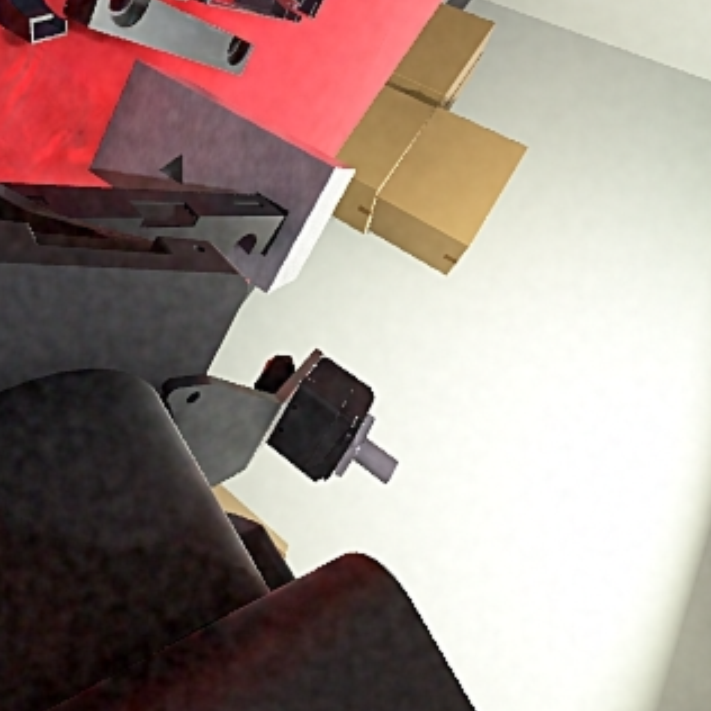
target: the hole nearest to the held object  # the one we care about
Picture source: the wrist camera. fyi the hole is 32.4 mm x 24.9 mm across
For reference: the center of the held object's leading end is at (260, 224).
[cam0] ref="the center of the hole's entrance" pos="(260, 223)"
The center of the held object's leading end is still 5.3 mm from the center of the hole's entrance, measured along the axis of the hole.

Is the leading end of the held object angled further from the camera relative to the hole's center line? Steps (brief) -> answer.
Leading end at (260, 224)
50 mm back along its center line: (208, 225)
If it were straight, that would be at (224, 231)
The difference has a component of 15.0 px further from the camera
At about 1.69 px/mm, that's 15.0 / 1.69 = 8.9 mm
Its rear end leans asin(8.9 / 50) = 10° that way, so its leading end points nearer to the camera
Final answer: no
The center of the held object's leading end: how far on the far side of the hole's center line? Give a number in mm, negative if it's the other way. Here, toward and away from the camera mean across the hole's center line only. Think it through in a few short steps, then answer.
Leading end at (260, 224), hole at (260, 223)
Gap along the axis ≈ 5.3 mm
Pushed straight in, it lands at (263, 223)
Its miss has a component of 2.8 px nearer to the camera
Scale that way ≈ 1.5 px/mm
Offset = 2.8 / 1.5 = 1.9 mm
Final answer: -1.9
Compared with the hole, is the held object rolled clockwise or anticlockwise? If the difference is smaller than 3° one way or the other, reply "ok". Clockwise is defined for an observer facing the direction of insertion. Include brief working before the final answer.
Across its leading end, its midline runs from (248, 242) to (272, 205)
Matched to the hole, that would run from (250, 244) to (270, 203)
So it's rolled about 6° clockwise
Final answer: clockwise
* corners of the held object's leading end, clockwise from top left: (260, 194), (284, 215), (260, 253), (237, 232)
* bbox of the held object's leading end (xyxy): [237, 194, 284, 253]
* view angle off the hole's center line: 22°
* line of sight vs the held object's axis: 33°
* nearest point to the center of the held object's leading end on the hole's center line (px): (257, 224)
